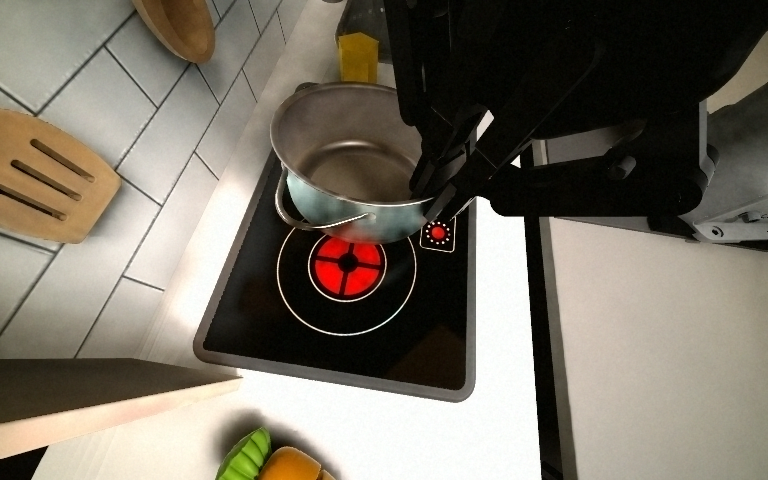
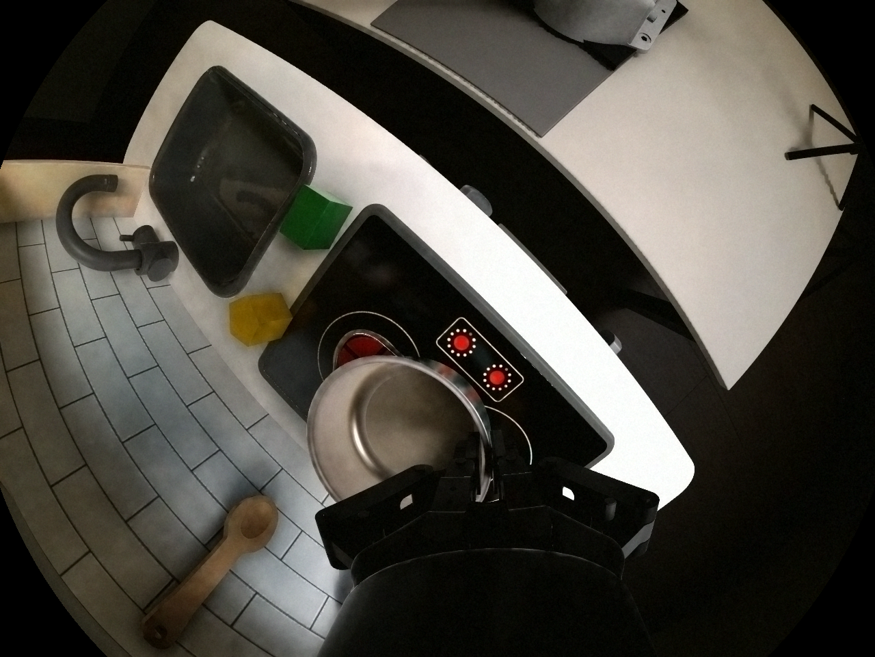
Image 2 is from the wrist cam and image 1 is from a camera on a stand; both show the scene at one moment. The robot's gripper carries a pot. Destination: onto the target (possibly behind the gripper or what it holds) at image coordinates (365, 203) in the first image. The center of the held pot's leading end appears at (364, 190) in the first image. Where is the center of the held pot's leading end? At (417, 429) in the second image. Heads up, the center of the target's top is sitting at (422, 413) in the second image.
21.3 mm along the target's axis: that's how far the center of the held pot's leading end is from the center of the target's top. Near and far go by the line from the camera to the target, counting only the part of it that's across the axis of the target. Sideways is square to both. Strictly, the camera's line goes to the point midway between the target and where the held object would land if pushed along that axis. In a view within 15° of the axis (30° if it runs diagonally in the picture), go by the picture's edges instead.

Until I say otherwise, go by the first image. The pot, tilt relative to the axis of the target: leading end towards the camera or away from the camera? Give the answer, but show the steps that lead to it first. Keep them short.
If it were straight, the pot would be seen about 34° from end-on
It's seen about 44° from end-on
Its rear end leans 44 - 34 = 10° away from the camera, so its leading end points towards the camera
So: Towards
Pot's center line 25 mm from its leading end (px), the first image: (368, 166)
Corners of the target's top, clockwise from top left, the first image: (303, 85), (470, 110), (465, 392), (199, 350)
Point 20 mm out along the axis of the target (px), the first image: (365, 189)
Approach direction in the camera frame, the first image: [-0.05, 0.40, 0.92]
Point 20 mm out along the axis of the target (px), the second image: (416, 426)
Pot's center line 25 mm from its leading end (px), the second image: (405, 440)
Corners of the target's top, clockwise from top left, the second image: (372, 210), (610, 446), (459, 543), (261, 367)
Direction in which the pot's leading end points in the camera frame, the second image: [0.26, -0.03, 0.97]
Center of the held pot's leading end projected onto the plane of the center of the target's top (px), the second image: (423, 415)
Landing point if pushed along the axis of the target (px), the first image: (364, 204)
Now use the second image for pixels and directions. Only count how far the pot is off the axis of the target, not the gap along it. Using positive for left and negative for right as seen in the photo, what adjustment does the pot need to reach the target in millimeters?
+1.7 mm
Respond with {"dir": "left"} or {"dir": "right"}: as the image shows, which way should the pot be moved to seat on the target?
{"dir": "left"}
